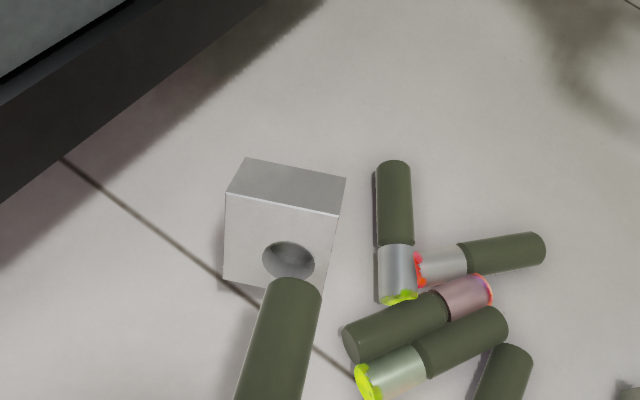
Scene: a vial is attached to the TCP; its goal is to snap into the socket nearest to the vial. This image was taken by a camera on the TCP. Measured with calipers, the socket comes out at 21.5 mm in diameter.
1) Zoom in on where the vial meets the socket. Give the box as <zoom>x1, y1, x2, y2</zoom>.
<zoom>140, 90, 450, 400</zoom>
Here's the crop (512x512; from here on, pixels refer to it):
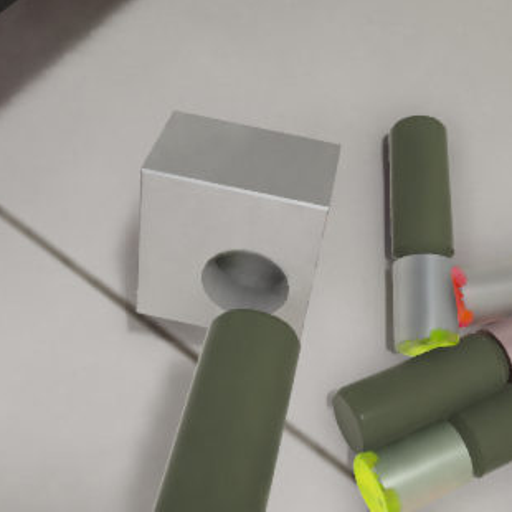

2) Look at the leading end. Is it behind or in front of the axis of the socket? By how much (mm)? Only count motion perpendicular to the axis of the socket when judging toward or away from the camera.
10.0 mm in front

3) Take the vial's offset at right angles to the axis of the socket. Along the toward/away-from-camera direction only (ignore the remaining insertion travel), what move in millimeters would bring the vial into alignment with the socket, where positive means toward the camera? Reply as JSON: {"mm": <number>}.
{"mm": -10.0}

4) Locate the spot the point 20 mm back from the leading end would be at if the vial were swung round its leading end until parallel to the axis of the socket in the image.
[236, 406]

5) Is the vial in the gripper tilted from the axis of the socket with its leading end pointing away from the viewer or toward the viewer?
Toward

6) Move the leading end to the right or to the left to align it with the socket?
Left

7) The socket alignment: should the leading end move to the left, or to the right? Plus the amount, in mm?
5.4 mm left

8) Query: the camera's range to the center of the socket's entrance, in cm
19.1 cm

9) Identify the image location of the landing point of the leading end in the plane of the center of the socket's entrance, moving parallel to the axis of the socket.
[275, 260]

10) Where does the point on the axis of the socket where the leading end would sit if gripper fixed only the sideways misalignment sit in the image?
[223, 355]

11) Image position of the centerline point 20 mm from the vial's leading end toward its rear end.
[233, 420]

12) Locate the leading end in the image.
[256, 331]

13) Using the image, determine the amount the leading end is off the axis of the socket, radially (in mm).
11.4

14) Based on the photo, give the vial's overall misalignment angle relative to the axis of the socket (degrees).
15.9
